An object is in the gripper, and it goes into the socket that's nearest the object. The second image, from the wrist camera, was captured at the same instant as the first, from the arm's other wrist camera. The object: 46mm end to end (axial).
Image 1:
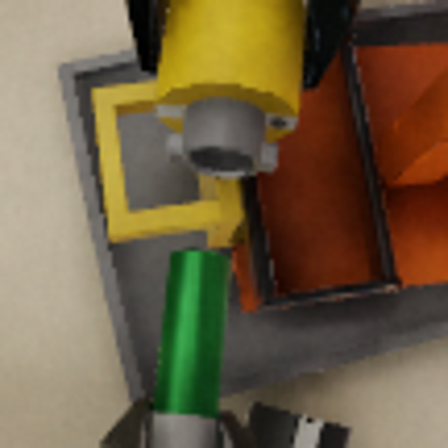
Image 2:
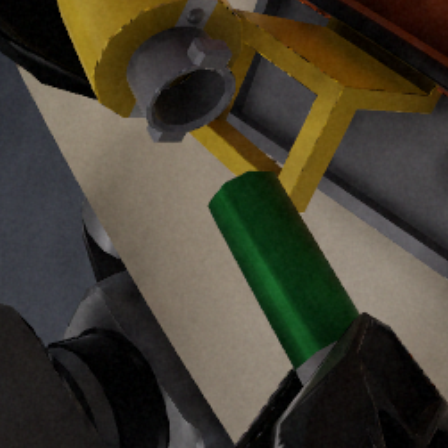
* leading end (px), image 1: (200, 256)
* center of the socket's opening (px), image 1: (220, 163)
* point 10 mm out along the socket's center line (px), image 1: (216, 203)
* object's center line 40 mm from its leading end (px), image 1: (182, 434)
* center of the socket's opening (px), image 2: (192, 101)
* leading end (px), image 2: (241, 192)
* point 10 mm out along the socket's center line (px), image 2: (212, 137)
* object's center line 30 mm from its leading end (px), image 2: (316, 325)
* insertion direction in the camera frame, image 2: [-0.47, -0.76, 0.44]
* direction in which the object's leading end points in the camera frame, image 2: [-0.46, -0.76, 0.45]
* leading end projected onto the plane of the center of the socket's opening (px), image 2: (195, 110)
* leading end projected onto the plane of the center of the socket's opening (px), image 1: (210, 165)
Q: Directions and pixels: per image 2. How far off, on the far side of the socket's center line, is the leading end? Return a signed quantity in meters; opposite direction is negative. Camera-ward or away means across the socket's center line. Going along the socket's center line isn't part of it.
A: 0.003
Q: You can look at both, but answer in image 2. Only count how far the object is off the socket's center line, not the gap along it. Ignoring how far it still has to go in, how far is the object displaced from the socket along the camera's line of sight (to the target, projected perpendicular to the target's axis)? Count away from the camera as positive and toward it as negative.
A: +3 mm
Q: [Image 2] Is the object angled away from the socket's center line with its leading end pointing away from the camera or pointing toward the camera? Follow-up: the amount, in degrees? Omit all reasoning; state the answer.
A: 0 degrees
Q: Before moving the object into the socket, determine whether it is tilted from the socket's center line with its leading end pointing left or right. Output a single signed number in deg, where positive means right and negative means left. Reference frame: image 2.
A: 0
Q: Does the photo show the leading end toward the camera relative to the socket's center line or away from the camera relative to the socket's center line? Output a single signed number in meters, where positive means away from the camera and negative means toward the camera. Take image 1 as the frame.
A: 0.002
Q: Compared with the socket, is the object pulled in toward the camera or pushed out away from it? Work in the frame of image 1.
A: Pushed out
